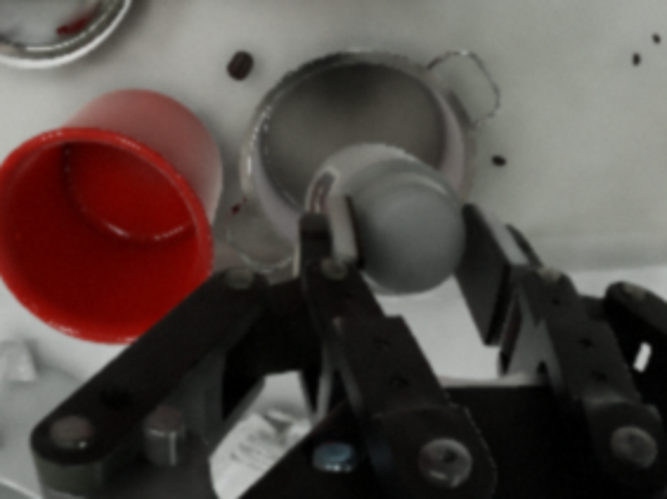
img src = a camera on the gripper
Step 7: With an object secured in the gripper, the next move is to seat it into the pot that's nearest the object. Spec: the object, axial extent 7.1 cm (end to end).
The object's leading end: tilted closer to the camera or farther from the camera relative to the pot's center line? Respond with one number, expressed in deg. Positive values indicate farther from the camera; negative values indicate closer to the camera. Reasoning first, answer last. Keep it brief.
Leading end at (371, 208)
50 mm back along its center line: (398, 229)
If it were straight, that would be at (390, 281)
The difference has a component of 43.9 px closer to the camera
At about 3.08 px/mm, that's 43.9 / 3.08 = 14.3 mm
Its rear end leans asin(14.3 / 50) = 17° that way, so its leading end points farther from the camera
So: 17
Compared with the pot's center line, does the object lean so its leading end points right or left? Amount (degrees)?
7 degrees left
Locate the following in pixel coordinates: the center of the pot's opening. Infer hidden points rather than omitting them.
(359, 169)
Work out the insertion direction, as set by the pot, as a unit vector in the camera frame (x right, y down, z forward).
[-0.03, -0.32, 0.95]
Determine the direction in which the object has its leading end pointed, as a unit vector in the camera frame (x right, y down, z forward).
[-0.07, -0.02, 1.00]
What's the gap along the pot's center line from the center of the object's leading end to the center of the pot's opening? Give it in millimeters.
Can't tell exactly from this far: probably 33 to 60 mm. A closer look would help.
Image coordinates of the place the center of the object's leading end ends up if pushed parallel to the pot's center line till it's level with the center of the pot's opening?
(360, 168)
